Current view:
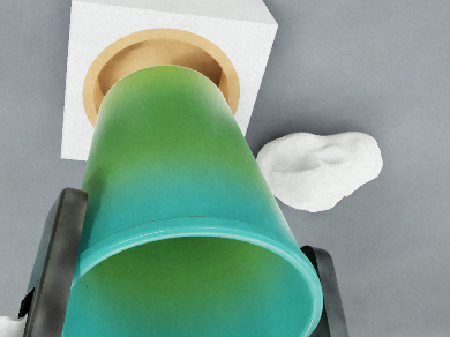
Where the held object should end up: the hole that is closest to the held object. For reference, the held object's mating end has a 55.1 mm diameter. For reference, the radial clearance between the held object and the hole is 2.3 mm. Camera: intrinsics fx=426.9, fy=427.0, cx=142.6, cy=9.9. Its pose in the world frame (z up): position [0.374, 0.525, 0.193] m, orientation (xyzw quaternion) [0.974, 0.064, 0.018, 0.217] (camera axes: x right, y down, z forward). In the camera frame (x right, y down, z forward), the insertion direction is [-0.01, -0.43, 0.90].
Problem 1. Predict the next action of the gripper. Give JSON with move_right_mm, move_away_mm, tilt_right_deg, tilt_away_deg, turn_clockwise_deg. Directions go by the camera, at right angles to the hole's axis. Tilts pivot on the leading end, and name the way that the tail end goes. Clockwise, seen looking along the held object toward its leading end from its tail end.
{"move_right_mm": -0.1, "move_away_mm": 2.4, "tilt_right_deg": -1, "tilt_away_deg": 0, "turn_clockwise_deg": 0}
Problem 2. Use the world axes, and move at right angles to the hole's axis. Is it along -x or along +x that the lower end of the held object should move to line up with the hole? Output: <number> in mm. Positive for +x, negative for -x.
0.5
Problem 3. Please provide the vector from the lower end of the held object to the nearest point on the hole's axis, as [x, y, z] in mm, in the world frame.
[0.5, -2.4, 0.0]
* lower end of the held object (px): (162, 117)
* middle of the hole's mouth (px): (161, 98)
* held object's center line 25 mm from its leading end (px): (168, 163)
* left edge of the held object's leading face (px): (99, 122)
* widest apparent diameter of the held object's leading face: 127 px
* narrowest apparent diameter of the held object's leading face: 101 px
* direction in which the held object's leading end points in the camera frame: [-0.03, -0.43, 0.90]
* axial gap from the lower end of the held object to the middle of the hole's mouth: 15.9 mm
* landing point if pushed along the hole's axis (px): (160, 93)
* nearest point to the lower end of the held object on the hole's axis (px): (163, 121)
